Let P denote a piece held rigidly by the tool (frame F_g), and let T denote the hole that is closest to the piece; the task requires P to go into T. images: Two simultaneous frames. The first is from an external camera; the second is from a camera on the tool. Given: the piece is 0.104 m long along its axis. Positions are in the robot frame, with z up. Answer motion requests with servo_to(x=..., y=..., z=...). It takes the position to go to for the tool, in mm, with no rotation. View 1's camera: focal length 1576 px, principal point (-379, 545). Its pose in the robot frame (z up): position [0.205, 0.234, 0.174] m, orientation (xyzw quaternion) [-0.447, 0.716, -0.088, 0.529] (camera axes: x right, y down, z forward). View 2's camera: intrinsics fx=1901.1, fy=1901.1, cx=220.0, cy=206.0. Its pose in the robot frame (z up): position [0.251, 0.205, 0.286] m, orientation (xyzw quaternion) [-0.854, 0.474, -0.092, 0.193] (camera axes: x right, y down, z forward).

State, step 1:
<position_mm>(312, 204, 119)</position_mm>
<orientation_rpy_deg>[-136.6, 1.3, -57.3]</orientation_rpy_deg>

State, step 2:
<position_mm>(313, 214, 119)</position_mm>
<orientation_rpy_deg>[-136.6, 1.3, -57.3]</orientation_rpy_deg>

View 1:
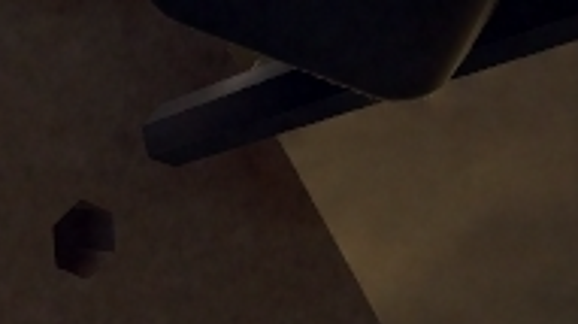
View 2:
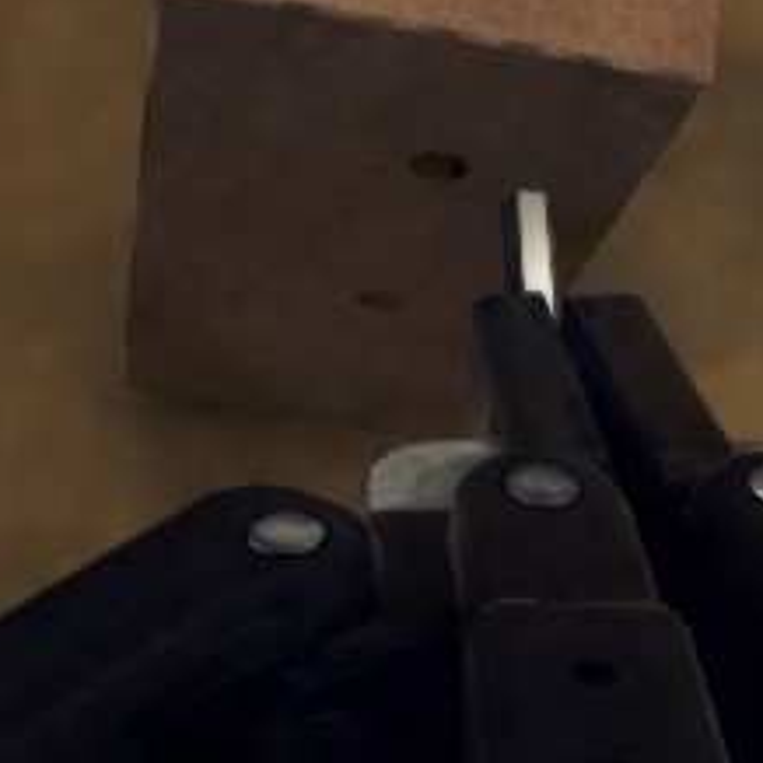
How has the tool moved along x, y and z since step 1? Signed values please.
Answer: (1, 10, 0)
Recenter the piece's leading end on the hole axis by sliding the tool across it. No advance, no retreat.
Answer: servo_to(x=309, y=223, z=116)
